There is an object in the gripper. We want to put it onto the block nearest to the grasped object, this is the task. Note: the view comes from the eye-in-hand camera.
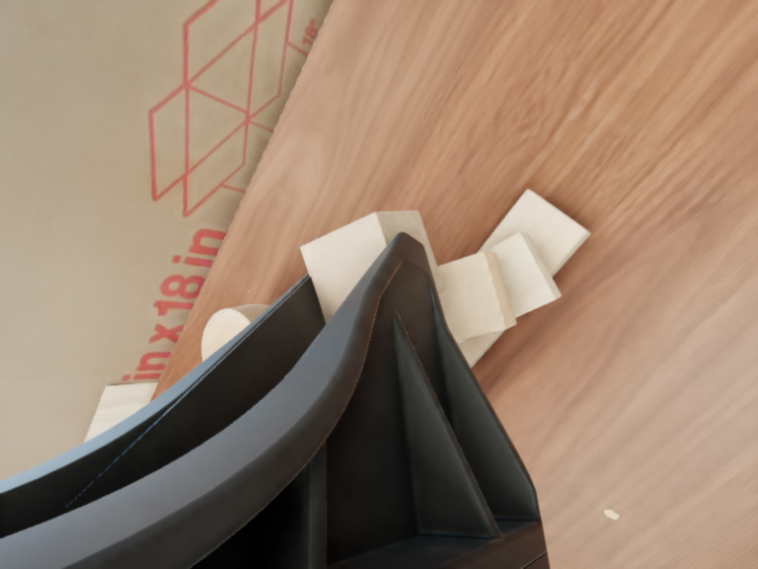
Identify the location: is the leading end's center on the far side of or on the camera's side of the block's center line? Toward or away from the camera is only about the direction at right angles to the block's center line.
far side

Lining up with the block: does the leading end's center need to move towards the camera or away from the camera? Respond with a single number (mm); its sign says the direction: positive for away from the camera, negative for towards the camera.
-14.1

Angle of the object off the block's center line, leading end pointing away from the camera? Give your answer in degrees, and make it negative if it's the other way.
1
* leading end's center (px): (395, 264)
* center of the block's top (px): (458, 299)
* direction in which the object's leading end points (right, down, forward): [0.50, -0.17, 0.85]
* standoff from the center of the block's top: 19.8 mm
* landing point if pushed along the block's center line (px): (421, 264)
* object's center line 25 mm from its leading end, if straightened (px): (354, 264)
